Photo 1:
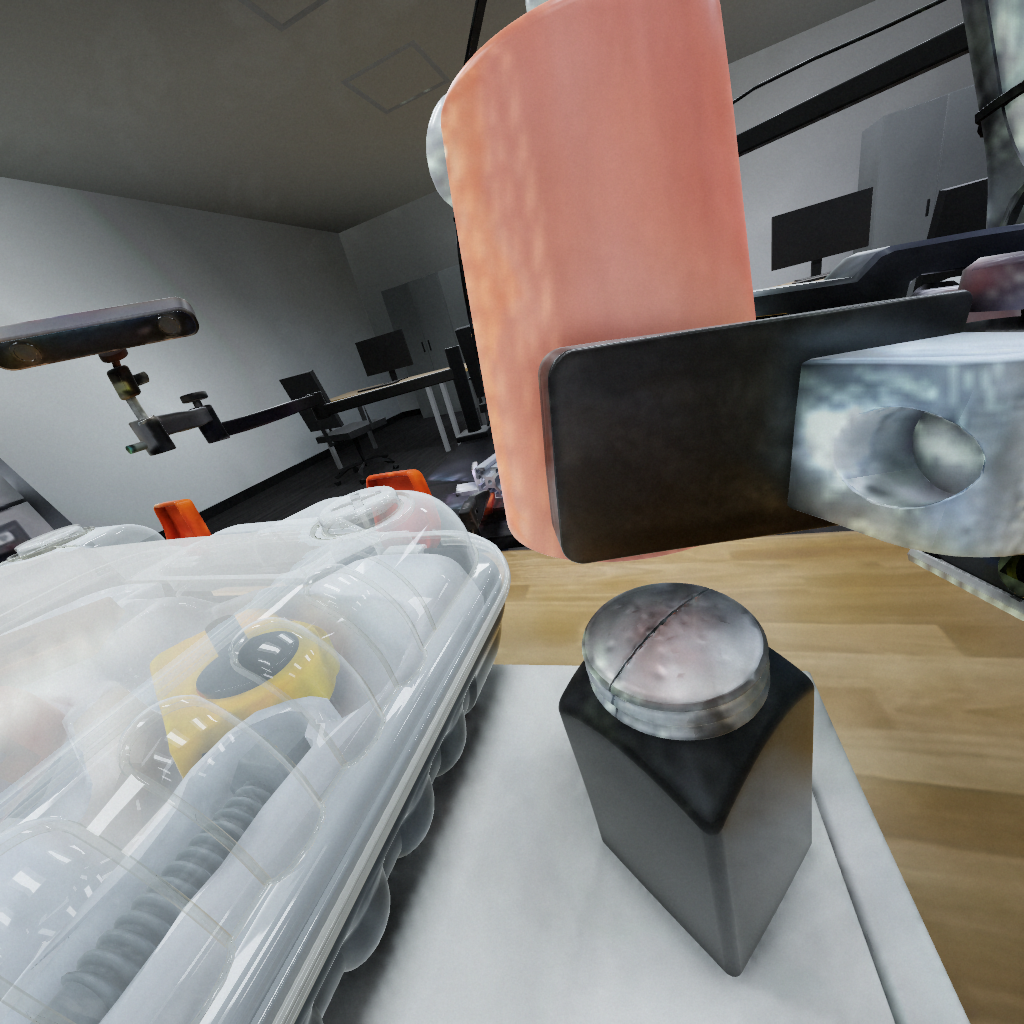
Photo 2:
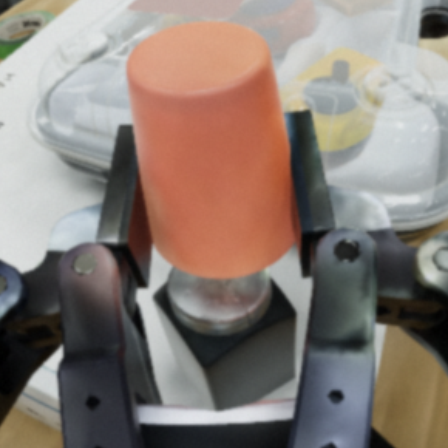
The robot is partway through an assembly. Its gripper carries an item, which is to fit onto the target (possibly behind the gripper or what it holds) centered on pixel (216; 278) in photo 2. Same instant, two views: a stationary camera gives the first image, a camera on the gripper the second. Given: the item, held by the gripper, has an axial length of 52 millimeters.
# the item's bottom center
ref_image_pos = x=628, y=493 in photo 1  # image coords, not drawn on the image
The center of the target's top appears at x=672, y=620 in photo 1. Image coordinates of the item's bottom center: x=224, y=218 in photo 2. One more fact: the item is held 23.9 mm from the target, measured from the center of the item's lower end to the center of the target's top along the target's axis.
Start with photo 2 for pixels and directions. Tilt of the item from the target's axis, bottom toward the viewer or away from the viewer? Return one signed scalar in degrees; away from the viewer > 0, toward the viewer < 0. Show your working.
Bottom at x=224, y=218
50 mm back along its center line: x=197, y=59
If it were straight, that would be at x=203, y=60
The difference has a component of 1.1 px away from the viewer
At about 2.47 px/mm, that's 1.1 / 2.47 = 0.4 mm
Its top leans asin(0.4 / 50) = 0° that way
Answer: 0
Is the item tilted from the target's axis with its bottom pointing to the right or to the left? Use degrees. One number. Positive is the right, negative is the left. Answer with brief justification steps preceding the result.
Bottom at x=224, y=218
50 mm back along its center line: x=197, y=59
If it were straight, that would be at x=203, y=60
The difference has a component of 5.5 px to the left
At about 4.82 px/mm, that's 5.5 / 4.82 = 1.1 mm
Its top leans asin(1.1 / 50) = 1° that way, so its bottom points to the right
Answer: 1
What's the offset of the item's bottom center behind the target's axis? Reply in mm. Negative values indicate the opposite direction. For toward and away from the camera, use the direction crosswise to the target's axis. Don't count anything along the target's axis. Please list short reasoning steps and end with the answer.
Photo 2: bottom at x=224, y=218, target at x=216, y=278
Photo 1: bottom at x=628, y=493, target at x=672, y=620
Let g be the gap along the axis, d the offset away from photo 2's camera, and s the offset to the right in photo 2
s ≈ 4.7 mm
In photo 2 it looks 15.6 mm out along the axis: 0.56 g + 0.83 d - 0.02 s = 15.6
In photo 1 it looks 20.1 mm out along the axis: 0.76 g - 0.29 d + 0.58 s = 20.1
Solving: g = 23.9 mm, d = 2.8 mm
Answer: 2.8
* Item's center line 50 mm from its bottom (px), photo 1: x=571, y=98
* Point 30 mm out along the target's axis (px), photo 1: x=654, y=461
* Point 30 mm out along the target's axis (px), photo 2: x=205, y=214
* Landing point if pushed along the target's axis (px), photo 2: x=231, y=268
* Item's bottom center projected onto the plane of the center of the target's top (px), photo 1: x=645, y=609
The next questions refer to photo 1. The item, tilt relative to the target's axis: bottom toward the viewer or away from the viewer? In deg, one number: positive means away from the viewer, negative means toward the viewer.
1
